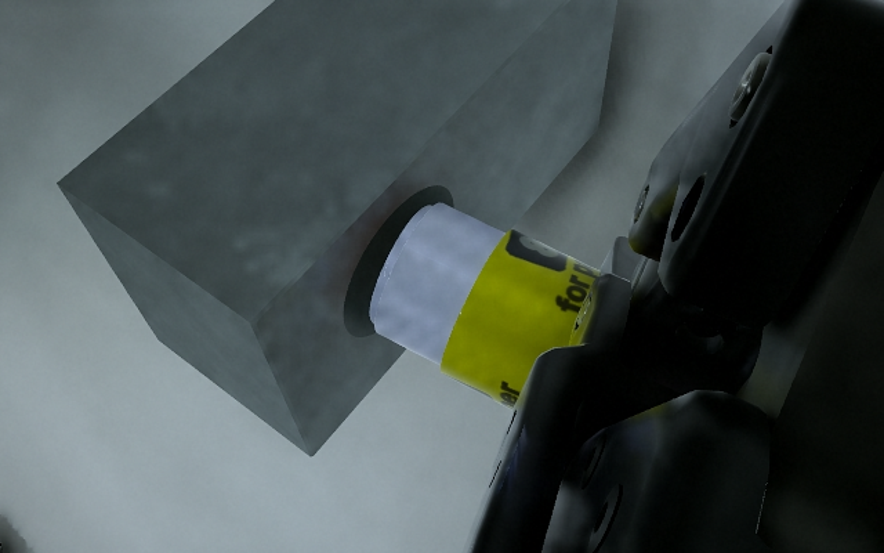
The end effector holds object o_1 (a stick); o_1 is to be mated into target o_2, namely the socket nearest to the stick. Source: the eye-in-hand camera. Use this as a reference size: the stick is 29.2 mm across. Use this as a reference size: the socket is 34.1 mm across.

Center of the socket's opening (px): (401, 262)
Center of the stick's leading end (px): (400, 263)
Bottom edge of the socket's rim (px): (354, 336)
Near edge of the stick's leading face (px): (387, 253)
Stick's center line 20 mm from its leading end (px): (497, 311)
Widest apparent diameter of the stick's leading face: 132 px
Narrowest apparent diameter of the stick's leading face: 29 px
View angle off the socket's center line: 67 deg
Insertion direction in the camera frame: [-0.79, -0.50, 0.35]
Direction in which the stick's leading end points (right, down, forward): [-0.88, -0.44, 0.17]
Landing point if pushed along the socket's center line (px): (383, 252)
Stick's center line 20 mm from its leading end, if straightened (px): (488, 319)
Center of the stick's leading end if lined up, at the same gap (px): (417, 273)
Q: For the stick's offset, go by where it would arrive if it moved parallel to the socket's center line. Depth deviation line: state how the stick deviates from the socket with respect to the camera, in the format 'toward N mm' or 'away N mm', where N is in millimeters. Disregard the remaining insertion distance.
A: toward 9.7 mm
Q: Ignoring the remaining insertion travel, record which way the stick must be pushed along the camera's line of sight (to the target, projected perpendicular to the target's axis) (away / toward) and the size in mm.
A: Away, 9.7 mm
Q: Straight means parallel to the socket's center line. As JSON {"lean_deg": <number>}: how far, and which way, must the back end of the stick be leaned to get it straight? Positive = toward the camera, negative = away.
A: {"lean_deg": 10}
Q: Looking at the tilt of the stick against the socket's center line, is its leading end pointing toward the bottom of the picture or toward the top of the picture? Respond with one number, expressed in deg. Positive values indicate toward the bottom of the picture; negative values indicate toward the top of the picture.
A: 6
